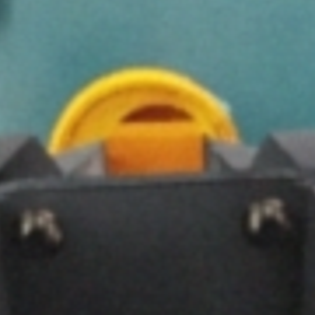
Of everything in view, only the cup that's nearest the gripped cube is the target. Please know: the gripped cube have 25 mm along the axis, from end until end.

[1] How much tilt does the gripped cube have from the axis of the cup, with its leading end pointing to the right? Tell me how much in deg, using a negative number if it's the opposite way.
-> -3
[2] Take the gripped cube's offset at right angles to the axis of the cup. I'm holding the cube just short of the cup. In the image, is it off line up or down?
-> up
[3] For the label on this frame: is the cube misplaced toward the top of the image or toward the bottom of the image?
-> Top
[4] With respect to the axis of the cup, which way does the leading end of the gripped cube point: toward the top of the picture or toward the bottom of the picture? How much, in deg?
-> Up, 8°
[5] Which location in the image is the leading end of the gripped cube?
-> (157, 163)
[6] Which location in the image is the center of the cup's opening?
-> (143, 170)
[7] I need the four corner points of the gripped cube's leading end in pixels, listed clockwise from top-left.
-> (113, 124), (198, 120), (200, 202), (118, 205)
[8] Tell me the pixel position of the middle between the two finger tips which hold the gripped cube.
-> (156, 167)
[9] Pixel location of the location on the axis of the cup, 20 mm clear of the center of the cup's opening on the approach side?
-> (135, 174)
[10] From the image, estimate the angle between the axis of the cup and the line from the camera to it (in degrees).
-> 7°
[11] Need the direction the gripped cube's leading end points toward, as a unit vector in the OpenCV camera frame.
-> [0.02, -0.21, 0.98]
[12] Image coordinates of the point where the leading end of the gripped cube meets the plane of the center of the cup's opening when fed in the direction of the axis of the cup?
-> (158, 163)
